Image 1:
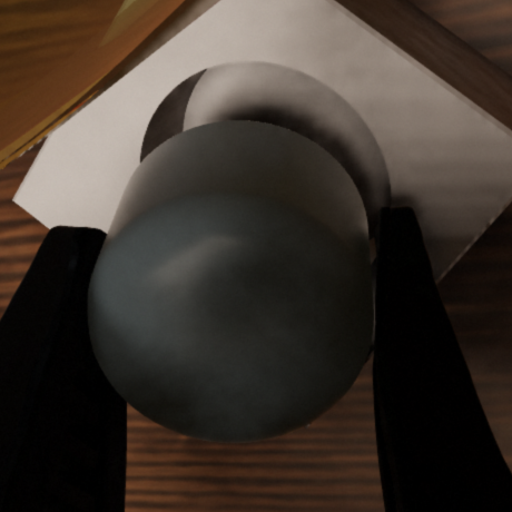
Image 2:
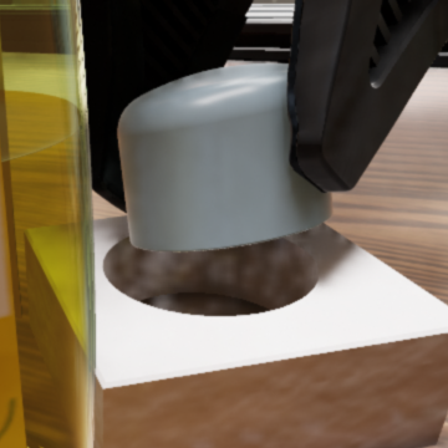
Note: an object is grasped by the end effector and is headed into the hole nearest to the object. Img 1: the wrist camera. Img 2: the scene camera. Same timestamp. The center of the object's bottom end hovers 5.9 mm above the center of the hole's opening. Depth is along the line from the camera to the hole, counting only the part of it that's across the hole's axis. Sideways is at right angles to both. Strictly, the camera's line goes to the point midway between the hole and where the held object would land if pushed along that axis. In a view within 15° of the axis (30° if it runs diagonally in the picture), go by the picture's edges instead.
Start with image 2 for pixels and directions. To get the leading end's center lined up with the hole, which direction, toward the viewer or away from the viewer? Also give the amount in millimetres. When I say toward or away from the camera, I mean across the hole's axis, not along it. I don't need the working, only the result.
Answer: 3.5 mm toward
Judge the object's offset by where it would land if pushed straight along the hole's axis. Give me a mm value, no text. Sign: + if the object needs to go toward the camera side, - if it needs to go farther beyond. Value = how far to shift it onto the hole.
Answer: 3.5
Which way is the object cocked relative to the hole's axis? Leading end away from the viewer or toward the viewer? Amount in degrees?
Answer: 11° toward
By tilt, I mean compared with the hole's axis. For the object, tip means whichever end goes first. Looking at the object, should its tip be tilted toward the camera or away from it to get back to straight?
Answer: away
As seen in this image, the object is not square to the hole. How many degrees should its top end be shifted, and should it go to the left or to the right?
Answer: 11 degrees, to the right
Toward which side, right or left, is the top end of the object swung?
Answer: left
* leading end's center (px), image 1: (242, 235)
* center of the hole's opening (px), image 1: (260, 189)
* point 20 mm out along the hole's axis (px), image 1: (206, 252)
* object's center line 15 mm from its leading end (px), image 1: (232, 298)
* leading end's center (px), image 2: (226, 226)
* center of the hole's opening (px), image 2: (207, 264)
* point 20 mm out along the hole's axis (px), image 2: (217, 153)
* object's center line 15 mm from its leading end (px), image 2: (218, 139)
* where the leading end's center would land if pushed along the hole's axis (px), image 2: (223, 256)
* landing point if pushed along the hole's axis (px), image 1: (256, 217)
